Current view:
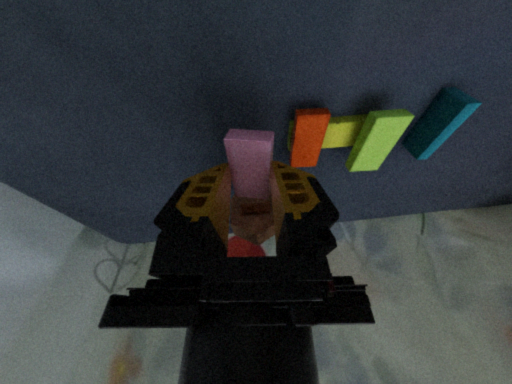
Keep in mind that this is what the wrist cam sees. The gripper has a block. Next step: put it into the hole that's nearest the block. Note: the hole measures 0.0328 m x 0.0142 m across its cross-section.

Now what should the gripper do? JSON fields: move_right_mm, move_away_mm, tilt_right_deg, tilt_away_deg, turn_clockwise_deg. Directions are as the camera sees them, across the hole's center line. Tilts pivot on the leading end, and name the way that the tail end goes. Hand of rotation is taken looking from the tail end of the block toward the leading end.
{"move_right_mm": 0.3, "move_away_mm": -0.4, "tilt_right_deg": -2, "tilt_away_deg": -1, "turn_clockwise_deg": -12}
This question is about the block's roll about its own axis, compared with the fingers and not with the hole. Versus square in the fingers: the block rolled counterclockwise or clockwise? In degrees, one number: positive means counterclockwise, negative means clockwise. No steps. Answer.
-9
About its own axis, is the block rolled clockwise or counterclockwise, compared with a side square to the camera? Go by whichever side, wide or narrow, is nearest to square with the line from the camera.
clockwise
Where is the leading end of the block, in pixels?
x=253, y=193
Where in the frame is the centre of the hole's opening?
x=255, y=208
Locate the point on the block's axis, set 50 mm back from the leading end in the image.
x=250, y=150
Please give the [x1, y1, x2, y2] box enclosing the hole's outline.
[239, 202, 271, 216]
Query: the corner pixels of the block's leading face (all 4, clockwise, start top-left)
x=238, y=186, x=270, y=189, x=269, y=200, x=235, y=196
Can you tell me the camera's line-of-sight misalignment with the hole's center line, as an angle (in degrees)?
31 deg
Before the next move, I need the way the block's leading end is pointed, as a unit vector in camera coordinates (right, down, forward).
[0.03, 0.61, 0.79]
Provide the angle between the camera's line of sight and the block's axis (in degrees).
37 deg
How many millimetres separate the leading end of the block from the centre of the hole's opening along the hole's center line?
27.0 mm
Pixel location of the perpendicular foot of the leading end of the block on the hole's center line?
x=253, y=193
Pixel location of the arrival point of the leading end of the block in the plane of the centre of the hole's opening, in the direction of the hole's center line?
x=254, y=208
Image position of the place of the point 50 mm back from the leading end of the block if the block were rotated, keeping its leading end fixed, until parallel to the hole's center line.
x=248, y=150
